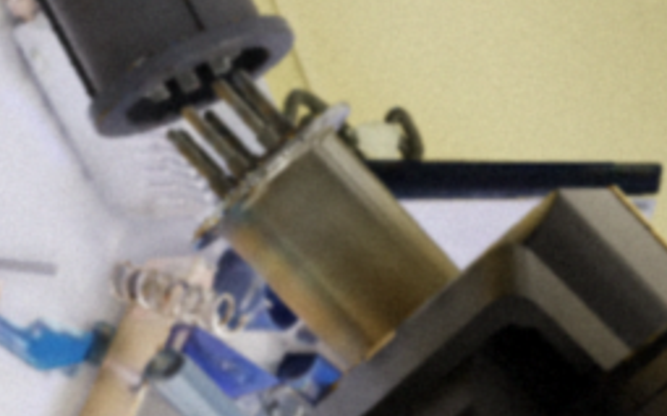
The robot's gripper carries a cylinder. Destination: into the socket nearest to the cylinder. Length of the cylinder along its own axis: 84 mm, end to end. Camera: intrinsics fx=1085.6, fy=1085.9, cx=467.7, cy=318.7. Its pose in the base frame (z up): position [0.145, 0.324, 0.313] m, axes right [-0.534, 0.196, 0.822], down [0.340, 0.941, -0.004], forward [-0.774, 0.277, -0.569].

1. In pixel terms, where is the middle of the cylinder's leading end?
[202, 102]
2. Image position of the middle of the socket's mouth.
[197, 86]
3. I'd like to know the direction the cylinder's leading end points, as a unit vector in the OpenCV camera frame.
[-0.67, -0.73, -0.12]
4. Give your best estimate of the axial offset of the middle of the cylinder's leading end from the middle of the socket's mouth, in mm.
2.7 mm
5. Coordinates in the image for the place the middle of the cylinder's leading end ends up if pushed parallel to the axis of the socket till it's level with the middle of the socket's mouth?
[192, 84]
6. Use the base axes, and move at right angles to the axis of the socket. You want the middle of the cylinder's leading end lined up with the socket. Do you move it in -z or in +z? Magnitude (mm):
-z, 1.2 mm
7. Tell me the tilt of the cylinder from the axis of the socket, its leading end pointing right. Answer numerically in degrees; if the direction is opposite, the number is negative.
-15.6
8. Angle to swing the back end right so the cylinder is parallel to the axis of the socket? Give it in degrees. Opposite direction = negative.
-15.6
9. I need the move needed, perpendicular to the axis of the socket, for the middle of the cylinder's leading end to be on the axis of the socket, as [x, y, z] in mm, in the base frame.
[-1.9, 0.4, -1.2]
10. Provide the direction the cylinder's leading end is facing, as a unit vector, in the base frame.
[0.21, -0.85, -0.48]
